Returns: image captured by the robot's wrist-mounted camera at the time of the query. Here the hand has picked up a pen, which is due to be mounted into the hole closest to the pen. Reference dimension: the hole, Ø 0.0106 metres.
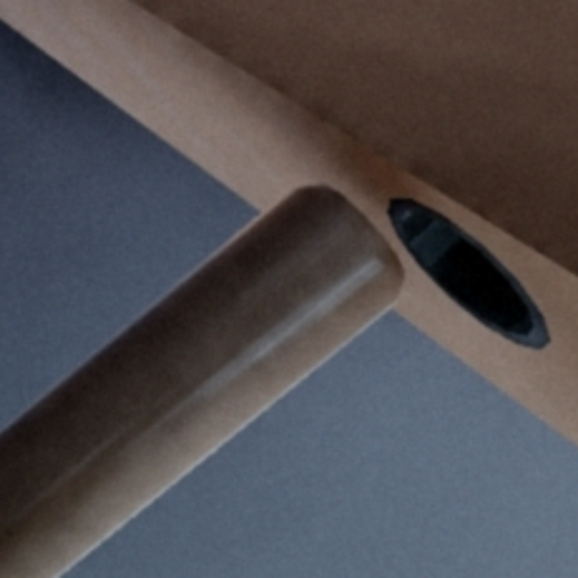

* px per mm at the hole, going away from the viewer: 4.8
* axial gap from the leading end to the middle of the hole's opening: 3.2 mm
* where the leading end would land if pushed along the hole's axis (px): [399, 196]
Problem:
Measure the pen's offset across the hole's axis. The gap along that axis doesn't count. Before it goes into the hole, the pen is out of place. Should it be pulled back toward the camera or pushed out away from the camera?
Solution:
Pushed out
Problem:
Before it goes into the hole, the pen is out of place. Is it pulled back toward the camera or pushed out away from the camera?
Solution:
Pulled back
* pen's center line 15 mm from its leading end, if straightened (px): [181, 392]
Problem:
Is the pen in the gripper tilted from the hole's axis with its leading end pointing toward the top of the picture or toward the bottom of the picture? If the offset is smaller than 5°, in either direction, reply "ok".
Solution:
ok
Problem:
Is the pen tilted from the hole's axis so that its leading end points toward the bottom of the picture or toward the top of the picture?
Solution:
down
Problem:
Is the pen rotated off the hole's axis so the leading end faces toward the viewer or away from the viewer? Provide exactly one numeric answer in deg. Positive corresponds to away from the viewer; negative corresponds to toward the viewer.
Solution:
-2
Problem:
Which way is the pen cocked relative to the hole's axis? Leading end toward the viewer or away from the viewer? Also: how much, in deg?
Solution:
2° toward
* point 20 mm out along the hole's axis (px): [228, 485]
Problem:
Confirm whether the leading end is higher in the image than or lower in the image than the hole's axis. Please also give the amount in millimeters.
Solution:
6.2 mm higher
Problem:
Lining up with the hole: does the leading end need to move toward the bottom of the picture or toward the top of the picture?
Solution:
down
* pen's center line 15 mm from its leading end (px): [173, 384]
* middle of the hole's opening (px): [465, 273]
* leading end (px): [360, 231]
